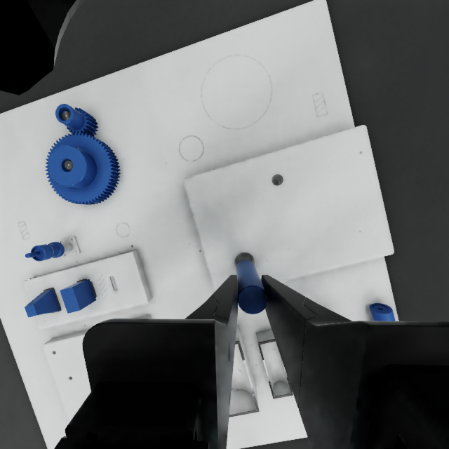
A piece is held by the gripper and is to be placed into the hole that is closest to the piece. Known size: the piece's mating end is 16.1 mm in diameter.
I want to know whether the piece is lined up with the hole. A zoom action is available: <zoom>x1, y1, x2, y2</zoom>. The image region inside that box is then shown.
<zoom>180, 210, 280, 310</zoom>
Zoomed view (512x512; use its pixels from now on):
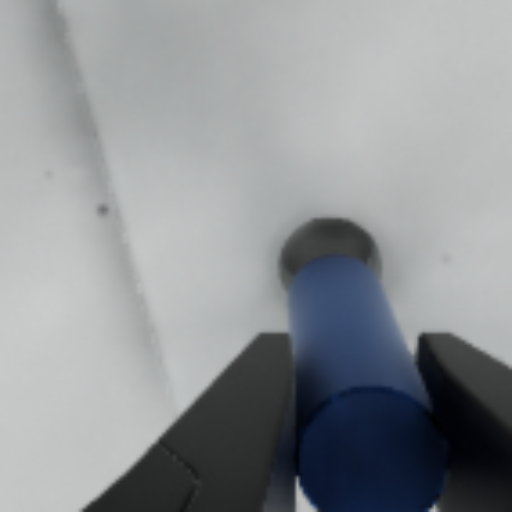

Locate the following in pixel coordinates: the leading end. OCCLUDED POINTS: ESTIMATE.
(335, 300)

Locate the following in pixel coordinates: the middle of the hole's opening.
(330, 267)

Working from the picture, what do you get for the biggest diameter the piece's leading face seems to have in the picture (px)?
99

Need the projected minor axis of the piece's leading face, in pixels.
95

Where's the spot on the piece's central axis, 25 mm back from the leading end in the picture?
(349, 362)

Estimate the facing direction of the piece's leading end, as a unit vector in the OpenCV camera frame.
[0.05, -0.06, 1.00]

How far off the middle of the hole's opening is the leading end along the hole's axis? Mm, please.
2.5 mm

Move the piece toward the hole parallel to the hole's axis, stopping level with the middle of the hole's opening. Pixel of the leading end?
(334, 295)

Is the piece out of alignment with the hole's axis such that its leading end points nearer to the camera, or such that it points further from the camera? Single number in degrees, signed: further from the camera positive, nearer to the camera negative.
+0.4

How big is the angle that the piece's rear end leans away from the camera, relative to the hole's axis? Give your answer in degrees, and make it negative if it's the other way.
-0.4

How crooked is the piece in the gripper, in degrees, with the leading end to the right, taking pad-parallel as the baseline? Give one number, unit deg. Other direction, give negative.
+1.2

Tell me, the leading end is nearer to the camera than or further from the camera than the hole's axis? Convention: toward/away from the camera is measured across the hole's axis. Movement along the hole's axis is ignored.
further

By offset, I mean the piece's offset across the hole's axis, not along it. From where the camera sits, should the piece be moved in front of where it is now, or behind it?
in front
